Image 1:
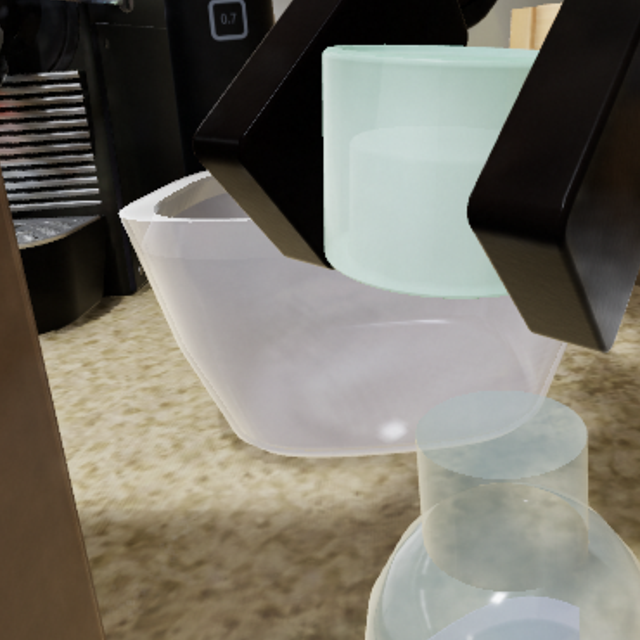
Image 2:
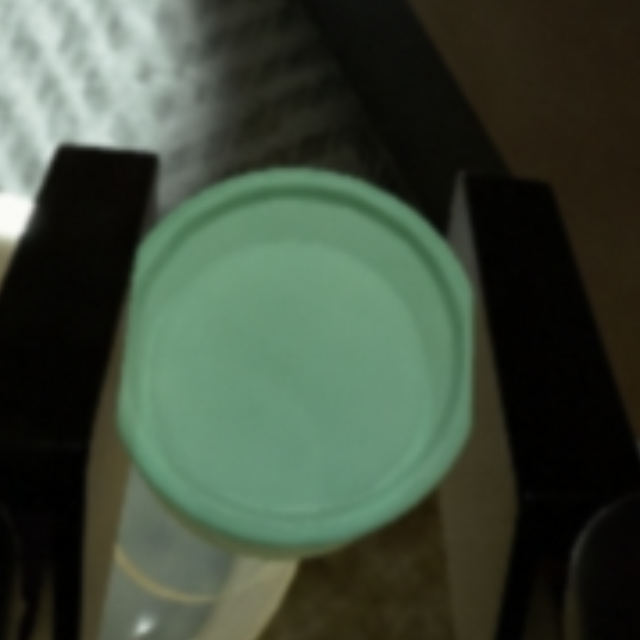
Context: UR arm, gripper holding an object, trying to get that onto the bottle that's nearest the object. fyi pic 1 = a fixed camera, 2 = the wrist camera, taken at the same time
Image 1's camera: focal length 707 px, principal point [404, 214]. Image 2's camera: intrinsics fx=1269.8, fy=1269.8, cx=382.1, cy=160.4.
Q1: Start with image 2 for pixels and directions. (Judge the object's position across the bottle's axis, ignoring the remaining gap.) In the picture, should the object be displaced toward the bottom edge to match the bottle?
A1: Yes

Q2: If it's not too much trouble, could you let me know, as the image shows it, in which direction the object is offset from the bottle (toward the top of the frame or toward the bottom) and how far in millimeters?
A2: Toward the top of the frame, 5 mm

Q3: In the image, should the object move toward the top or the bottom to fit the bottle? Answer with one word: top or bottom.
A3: bottom

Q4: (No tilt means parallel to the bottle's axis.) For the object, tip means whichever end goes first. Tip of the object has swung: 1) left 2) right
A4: 2

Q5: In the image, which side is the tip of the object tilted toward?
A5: Right

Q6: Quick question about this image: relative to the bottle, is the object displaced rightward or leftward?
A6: It's displaced rightward.
